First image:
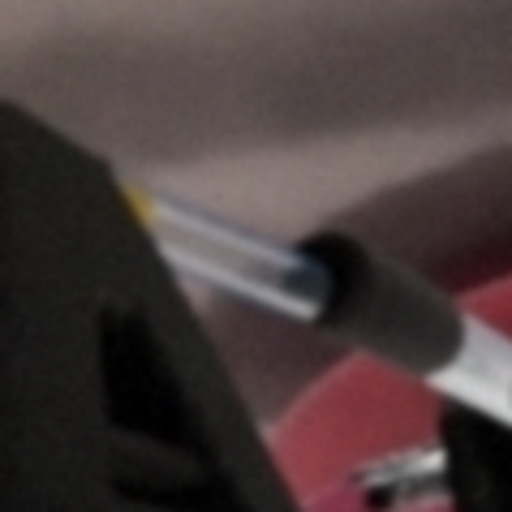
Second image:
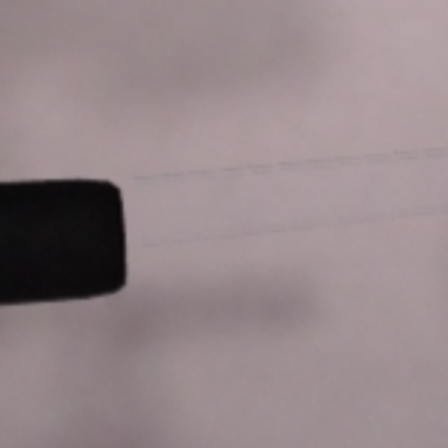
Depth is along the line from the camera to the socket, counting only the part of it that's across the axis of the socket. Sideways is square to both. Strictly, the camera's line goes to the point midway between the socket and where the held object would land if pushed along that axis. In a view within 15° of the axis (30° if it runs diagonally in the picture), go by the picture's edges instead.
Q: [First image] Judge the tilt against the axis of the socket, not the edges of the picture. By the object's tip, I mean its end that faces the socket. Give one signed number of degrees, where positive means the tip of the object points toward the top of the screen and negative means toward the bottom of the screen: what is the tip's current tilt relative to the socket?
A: 4

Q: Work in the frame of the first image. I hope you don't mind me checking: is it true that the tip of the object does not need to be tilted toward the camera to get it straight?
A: No

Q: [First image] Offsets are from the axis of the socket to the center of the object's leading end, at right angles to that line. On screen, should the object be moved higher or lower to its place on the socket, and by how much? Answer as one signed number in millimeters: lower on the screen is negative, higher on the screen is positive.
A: +1.9 mm
